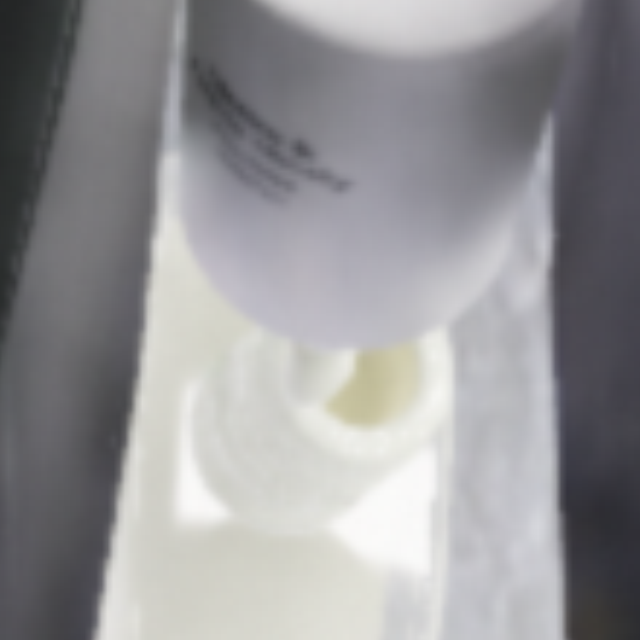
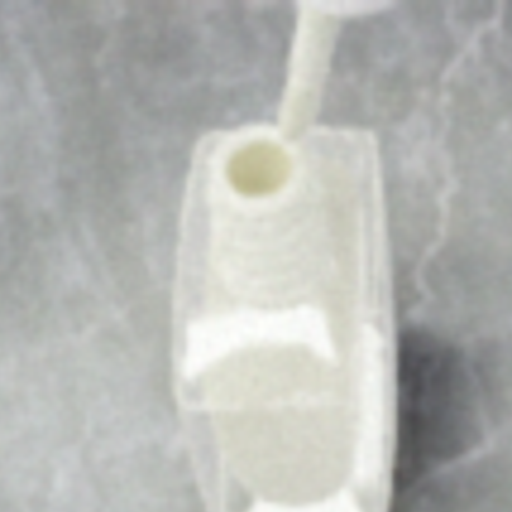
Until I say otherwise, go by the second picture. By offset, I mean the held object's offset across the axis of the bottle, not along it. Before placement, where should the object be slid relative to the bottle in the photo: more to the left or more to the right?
It should be slid more to the left.
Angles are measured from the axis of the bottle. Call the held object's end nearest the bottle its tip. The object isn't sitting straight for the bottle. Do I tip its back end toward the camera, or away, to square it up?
Away
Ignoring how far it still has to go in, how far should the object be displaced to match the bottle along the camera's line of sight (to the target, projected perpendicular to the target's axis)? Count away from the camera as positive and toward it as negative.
-1.4 mm
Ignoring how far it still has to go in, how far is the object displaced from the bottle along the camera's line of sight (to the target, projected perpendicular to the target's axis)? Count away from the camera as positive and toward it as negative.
+1.4 mm
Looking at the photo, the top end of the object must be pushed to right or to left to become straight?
left
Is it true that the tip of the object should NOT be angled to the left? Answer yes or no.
yes
